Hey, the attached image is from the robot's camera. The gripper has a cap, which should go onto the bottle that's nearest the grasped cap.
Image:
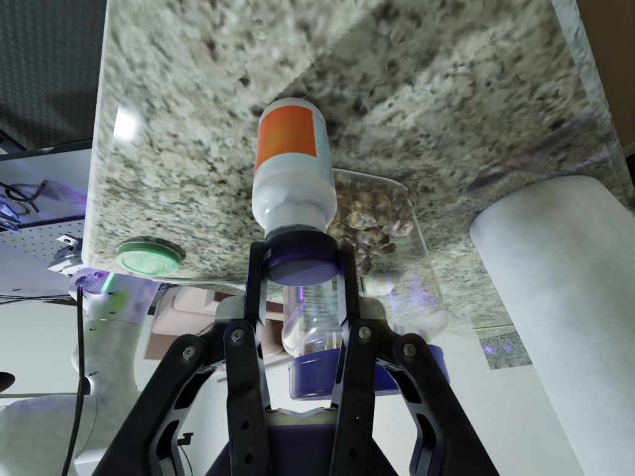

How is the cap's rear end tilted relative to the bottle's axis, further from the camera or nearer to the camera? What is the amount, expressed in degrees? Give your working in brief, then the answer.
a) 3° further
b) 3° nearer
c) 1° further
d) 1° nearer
If it were straight, the cap would be seen about 59° from end-on
It's seen about 62° from end-on
Its rear end leans 62 - 59 = 3° further from the camera, so its leading end points nearer to the camera
=> a
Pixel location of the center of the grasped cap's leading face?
x=301, y=248
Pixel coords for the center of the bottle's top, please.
x=296, y=242
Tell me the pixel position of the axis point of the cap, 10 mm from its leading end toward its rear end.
x=302, y=265
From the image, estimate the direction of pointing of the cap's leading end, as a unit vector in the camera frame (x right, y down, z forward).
[-0.07, -0.87, 0.50]
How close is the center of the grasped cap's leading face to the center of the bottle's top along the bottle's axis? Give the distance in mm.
4.2 mm
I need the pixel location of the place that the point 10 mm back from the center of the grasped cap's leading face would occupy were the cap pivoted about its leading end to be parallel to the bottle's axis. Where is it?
x=301, y=265
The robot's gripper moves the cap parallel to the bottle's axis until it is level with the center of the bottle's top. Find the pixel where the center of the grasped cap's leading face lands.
x=301, y=242
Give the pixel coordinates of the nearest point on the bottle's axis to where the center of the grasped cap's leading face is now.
x=296, y=249
